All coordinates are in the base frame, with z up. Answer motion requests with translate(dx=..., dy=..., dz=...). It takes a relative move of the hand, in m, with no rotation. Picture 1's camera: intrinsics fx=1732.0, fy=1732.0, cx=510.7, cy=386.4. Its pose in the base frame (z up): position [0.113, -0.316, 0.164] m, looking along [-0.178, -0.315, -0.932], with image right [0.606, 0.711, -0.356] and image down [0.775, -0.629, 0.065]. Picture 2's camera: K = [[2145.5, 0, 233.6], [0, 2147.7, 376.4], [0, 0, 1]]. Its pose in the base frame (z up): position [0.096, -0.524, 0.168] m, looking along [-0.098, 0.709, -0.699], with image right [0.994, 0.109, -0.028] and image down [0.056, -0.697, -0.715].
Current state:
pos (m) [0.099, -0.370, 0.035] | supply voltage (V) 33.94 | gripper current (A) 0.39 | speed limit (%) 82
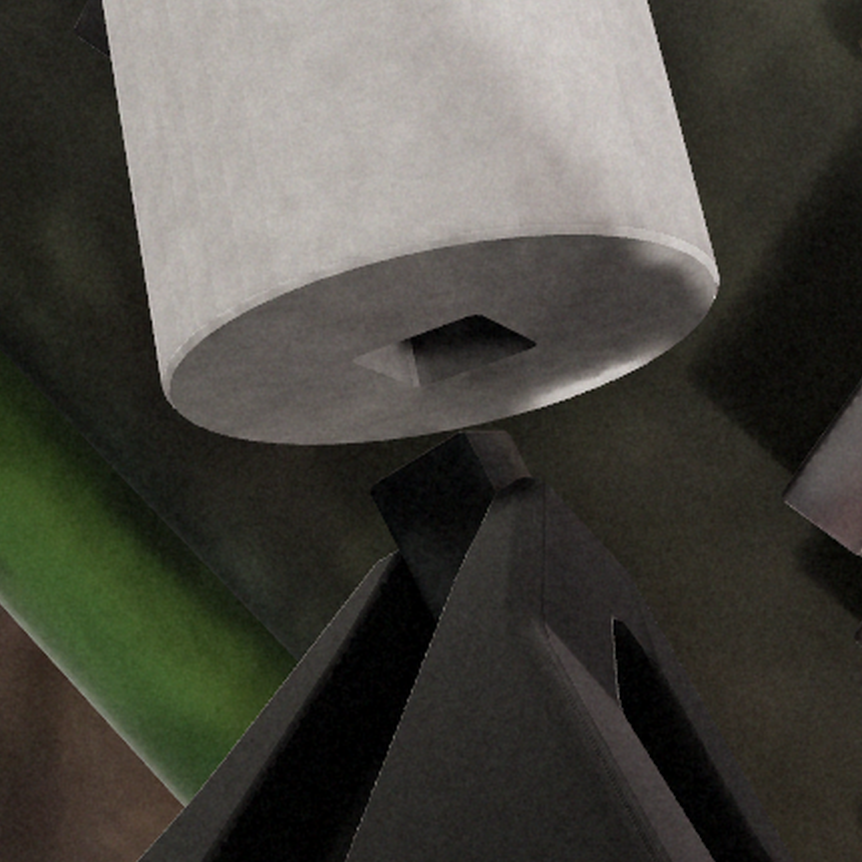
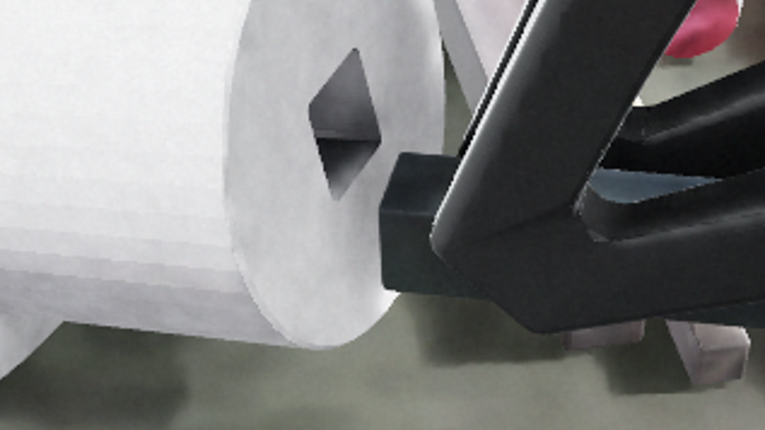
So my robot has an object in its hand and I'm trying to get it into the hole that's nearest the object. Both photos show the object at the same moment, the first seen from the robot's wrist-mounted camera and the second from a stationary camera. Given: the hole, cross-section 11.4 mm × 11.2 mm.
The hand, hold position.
translate(dx=0.000, dy=0.000, dz=0.000)
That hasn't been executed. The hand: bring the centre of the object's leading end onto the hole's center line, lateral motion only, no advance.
translate(dx=0.000, dy=0.006, dz=0.006)
